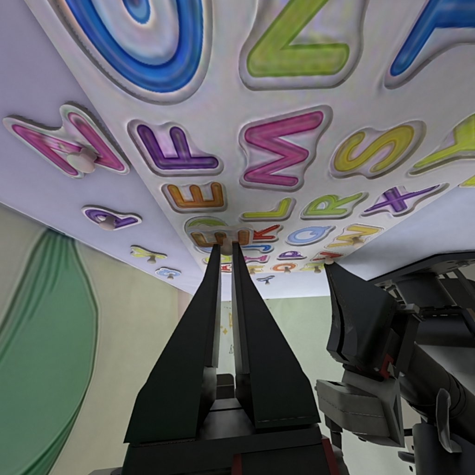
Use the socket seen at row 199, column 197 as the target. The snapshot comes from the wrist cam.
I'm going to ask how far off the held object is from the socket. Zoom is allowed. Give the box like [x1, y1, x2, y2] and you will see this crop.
[140, 140, 320, 320]
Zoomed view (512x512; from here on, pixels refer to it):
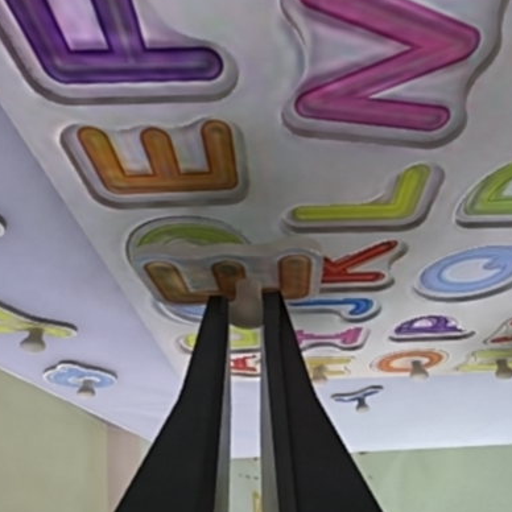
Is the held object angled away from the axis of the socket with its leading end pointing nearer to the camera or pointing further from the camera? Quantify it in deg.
4° nearer
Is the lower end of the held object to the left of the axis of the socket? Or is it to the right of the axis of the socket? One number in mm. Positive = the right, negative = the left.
20.0
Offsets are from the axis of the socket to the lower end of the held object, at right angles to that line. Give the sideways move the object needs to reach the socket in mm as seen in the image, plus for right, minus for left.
-20.0 mm
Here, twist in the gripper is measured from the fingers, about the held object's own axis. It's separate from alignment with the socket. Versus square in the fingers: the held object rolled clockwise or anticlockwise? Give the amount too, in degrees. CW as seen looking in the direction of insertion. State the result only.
7° anticlockwise
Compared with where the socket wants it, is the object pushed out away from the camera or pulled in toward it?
Pushed out
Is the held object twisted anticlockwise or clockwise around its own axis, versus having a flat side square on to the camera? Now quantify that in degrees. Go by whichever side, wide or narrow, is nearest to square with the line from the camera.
8° anticlockwise
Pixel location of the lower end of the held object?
(232, 270)
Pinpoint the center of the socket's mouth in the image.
(162, 169)
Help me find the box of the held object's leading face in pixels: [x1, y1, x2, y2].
[133, 236, 322, 297]
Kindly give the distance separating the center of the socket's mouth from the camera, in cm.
12.1 cm
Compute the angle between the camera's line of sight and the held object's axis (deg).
63
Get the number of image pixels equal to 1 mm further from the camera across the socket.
2.7
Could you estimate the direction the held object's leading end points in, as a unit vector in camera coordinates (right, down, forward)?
[-0.03, -0.90, 0.44]
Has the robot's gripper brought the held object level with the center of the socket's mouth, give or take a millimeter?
No
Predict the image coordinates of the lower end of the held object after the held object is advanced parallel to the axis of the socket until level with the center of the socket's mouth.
(234, 189)
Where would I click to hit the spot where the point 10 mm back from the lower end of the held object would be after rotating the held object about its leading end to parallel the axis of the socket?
(231, 305)
